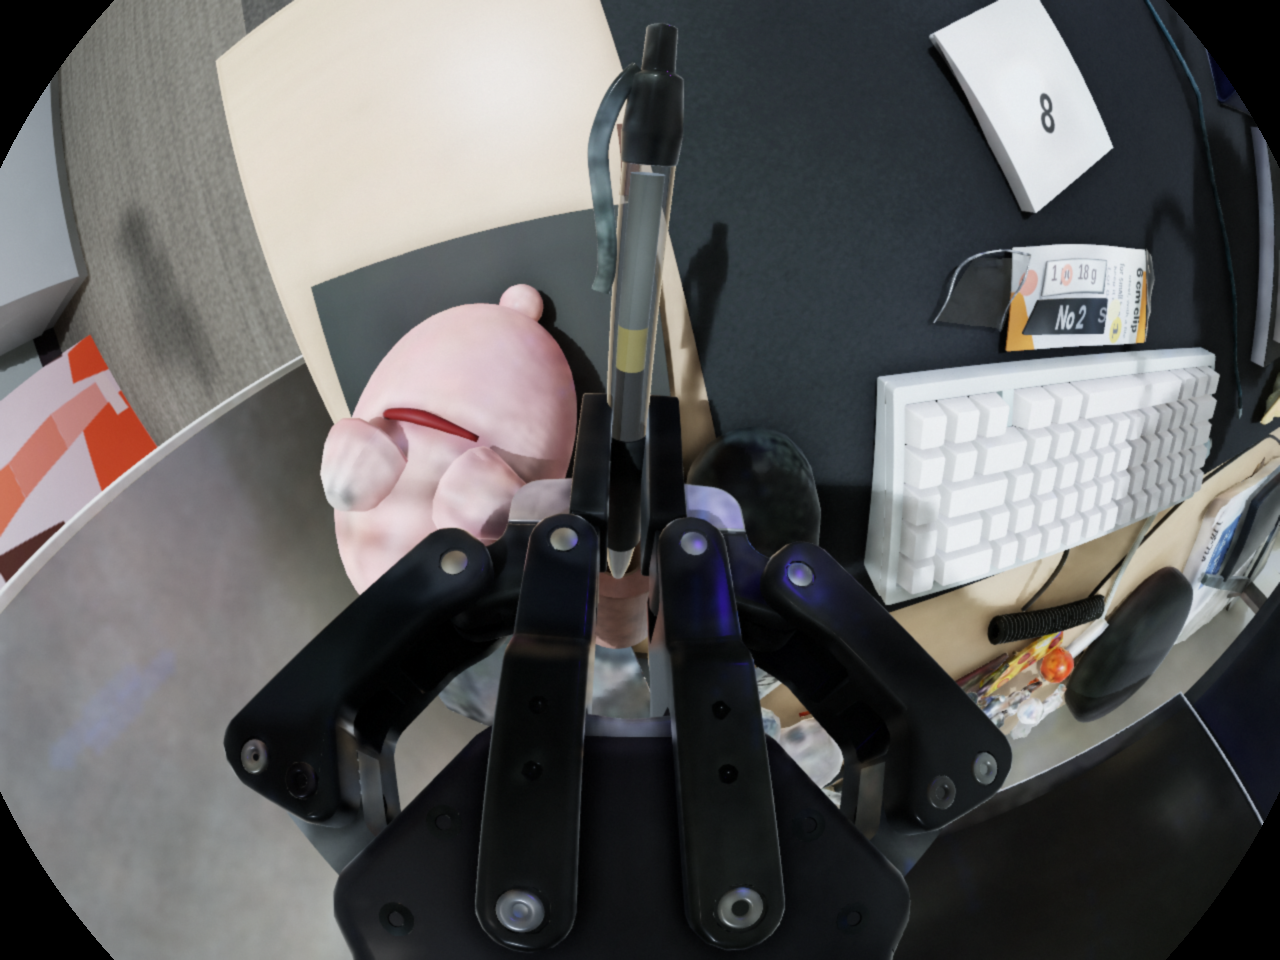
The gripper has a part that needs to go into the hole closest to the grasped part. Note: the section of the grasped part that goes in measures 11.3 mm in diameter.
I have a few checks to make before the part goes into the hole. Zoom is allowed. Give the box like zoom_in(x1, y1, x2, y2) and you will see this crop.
zoom_in(510, 490, 720, 700)
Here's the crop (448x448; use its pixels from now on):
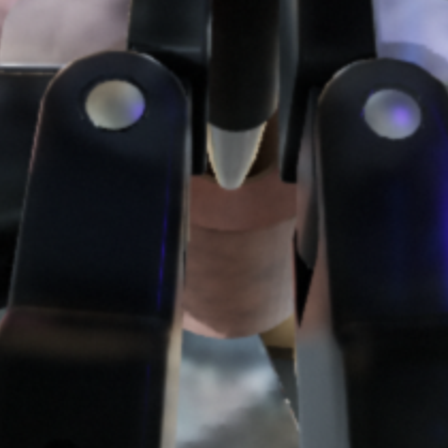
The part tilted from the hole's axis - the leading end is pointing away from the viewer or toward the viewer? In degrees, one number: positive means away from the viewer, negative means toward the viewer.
-7
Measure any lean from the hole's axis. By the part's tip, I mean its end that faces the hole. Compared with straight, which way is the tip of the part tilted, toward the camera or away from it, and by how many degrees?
Toward the camera, 7°
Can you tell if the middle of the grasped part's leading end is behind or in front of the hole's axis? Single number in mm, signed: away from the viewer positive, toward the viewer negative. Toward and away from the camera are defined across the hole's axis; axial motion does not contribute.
-9.6
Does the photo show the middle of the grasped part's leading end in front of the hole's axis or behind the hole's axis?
In front
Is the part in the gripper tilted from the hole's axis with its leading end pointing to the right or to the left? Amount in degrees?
Left, 1 deg
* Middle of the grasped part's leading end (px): (229, 179)
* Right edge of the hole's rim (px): (281, 139)
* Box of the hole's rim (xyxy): [181, 96, 281, 180]
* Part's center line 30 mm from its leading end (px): (240, 34)
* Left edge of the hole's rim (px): (181, 135)
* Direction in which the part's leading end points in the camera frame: [-0.08, 0.75, 0.65]
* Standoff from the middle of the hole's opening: 3.2 mm
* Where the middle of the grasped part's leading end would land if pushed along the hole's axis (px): (229, 190)
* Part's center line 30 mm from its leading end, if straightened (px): (235, 57)
